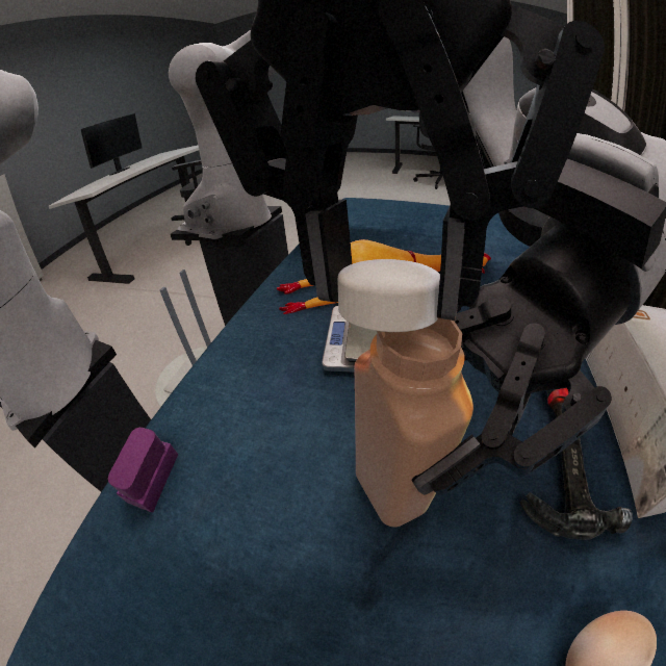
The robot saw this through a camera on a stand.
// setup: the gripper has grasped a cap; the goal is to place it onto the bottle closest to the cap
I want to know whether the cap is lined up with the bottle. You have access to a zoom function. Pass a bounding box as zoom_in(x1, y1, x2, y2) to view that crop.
zoom_in(280, 190, 560, 470)
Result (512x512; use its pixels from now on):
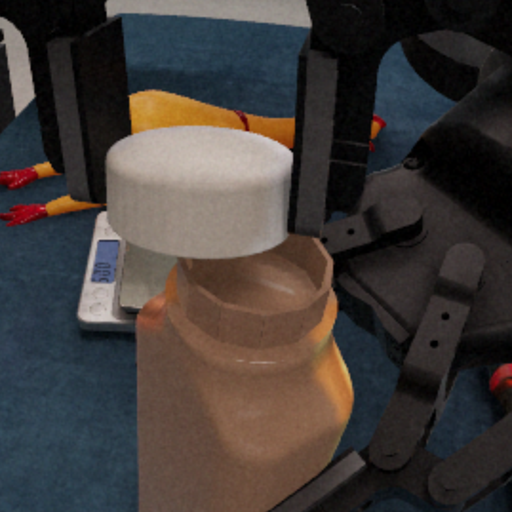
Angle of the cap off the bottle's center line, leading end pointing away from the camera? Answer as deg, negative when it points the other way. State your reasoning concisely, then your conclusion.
If it were straight, the cap would be seen about 54° from end-on
It's seen about 67° from end-on
Its upper end leans 67 - 54 = 13° away from the camera, so its leading end points towards the camera
Final answer: -13
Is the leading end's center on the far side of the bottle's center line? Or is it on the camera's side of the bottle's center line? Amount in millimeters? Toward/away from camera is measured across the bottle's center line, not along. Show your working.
Leading end at (199, 217), bottle at (256, 258)
Gap along the axis ≈ 8.2 mm
Pushed straight on, it lands at (198, 246)
Its miss has a component of 6.3 px away from the camera
Scale that way ≈ 2.82 px/mm
Offset = 6.3 / 2.82 = 2.2 mm
Final answer: 2.2 mm to the far side
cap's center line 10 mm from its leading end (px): (201, 174)
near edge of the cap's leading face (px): (190, 260)
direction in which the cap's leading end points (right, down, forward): [0.03, 0.89, 0.46]
